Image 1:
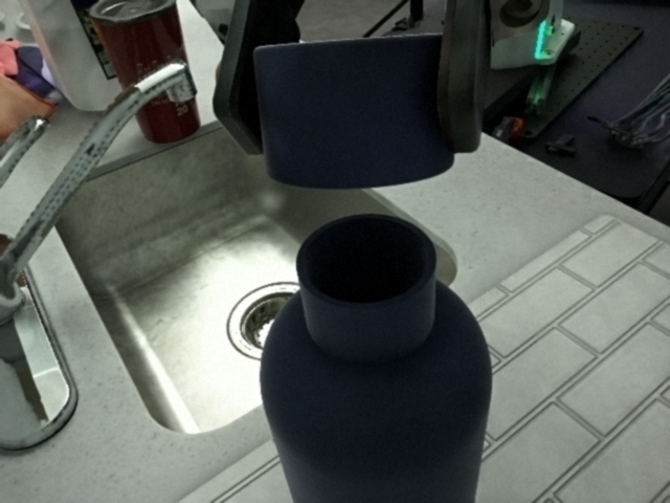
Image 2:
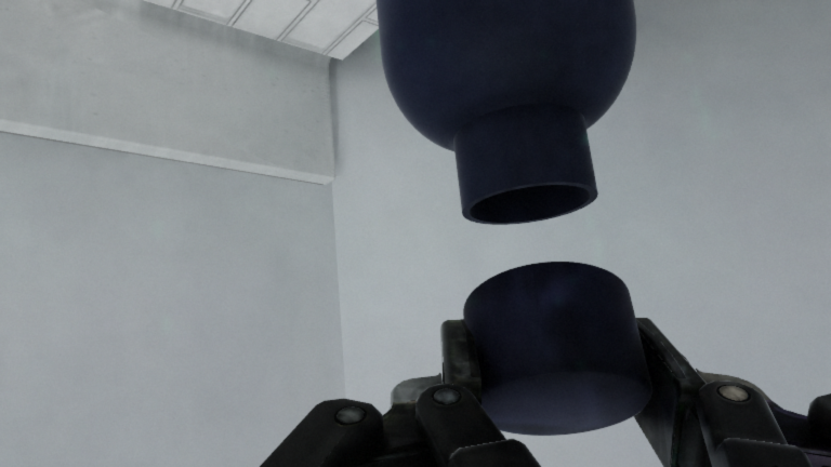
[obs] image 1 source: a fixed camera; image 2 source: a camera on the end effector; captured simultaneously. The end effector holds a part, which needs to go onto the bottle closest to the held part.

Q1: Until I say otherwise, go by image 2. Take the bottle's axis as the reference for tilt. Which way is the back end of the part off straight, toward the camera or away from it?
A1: Toward the camera, by 22°.
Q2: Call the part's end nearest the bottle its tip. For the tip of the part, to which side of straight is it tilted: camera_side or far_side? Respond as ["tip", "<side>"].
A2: ["tip", "far_side"]
